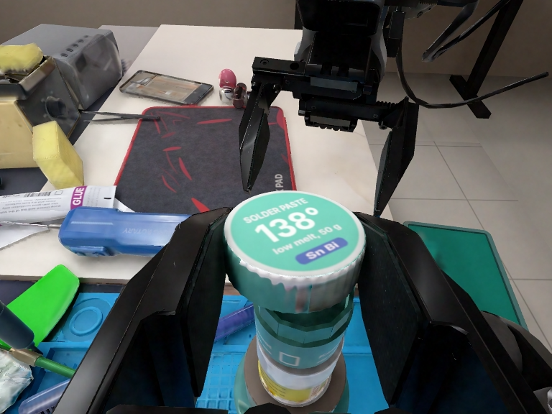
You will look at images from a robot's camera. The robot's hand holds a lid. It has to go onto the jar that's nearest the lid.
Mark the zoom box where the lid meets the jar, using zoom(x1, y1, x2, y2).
zoom(150, 170, 380, 400)
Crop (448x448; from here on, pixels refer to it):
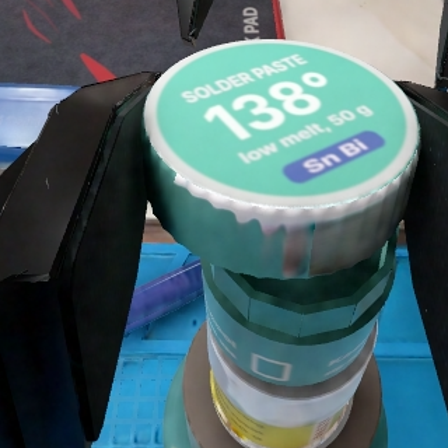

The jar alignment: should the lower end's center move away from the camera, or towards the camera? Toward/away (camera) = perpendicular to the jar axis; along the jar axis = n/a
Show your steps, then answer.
Lower end at x=275, y=174, jar at x=302, y=219
Gap along the axis ≈ 16.1 mm
Pushed straight on, it lands at x=269, y=230
Its miss has a component of 16.3 px towards the camera
Scale that way ≈ 5.32 px/mm
Offset = 16.3 / 5.32 = 3.1 mm
So: Away

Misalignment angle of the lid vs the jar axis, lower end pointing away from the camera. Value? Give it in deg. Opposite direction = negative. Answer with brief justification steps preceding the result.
Lower end at x=275, y=174
10 mm back along its center line: x=280, y=120
If it were straight, that would be at x=279, y=131
The difference has a component of 12.2 px away from the camera
At about 5.7 px/mm, that's 12.2 / 5.7 = 2.1 mm
Its top leans asin(2.1 / 10) = 12° that way, so its lower end points towards the camera
So: -12
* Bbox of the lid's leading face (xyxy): [144, 97, 407, 281]
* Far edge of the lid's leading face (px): x=288, y=99
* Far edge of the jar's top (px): x=310, y=142
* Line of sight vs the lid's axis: 47 degrees
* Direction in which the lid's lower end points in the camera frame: [-0.04, 0.83, 0.56]
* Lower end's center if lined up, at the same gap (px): x=311, y=162
